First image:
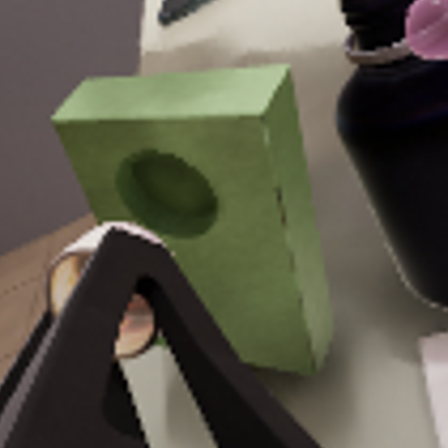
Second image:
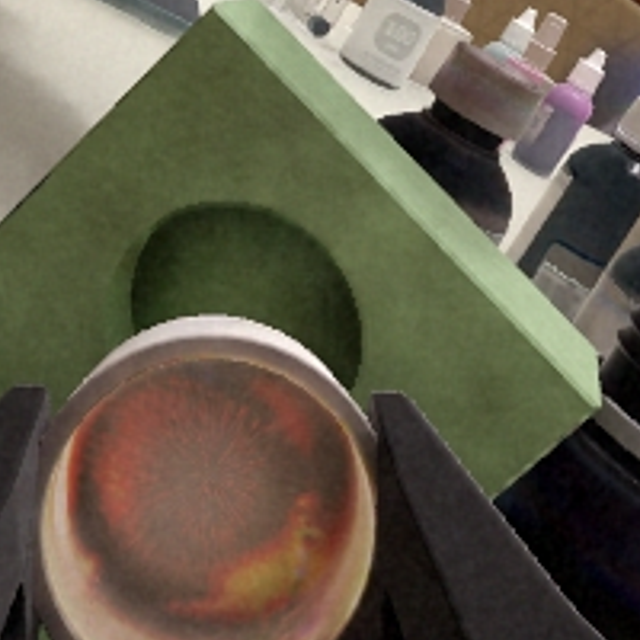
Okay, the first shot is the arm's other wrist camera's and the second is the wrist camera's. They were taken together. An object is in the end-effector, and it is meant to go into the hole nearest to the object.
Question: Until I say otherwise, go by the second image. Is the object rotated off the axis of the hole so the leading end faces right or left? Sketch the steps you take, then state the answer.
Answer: Leading end at (210, 470)
10 mm back along its center line: (209, 505)
If it were straight, that would be at (177, 519)
The difference has a component of 31.3 px right
At about 11.78 px/mm, that's 31.3 / 11.78 = 2.7 mm
Its rear end leans asin(2.7 / 10) = 16° that way, so its leading end points left
Answer: left
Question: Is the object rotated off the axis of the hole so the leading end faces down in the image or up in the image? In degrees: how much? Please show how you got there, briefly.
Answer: Leading end at (210, 470)
10 mm back along its center line: (209, 505)
If it were straight, that would be at (177, 519)
The difference has a component of 15.6 px up in the image
At about 12.05 px/mm, that's 15.6 / 12.05 = 1.3 mm
Its rear end leans asin(1.3 / 10) = 7° that way, so its leading end points down in the image
Answer: 7° down
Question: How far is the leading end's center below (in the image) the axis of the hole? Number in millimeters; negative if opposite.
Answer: 2.1
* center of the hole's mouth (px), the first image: (165, 196)
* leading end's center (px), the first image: (129, 273)
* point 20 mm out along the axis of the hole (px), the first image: (134, 245)
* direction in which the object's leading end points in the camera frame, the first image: [0.44, -0.49, 0.75]
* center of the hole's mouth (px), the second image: (229, 333)
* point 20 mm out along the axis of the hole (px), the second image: (178, 391)
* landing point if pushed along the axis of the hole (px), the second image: (287, 356)
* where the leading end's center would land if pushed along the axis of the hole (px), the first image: (182, 187)
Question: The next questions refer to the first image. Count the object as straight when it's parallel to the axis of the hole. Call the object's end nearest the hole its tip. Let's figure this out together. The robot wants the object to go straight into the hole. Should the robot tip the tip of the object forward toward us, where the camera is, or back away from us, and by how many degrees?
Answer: Forward toward us, 16 degrees.
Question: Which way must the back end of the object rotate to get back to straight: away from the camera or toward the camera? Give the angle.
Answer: Away from the camera, 16°
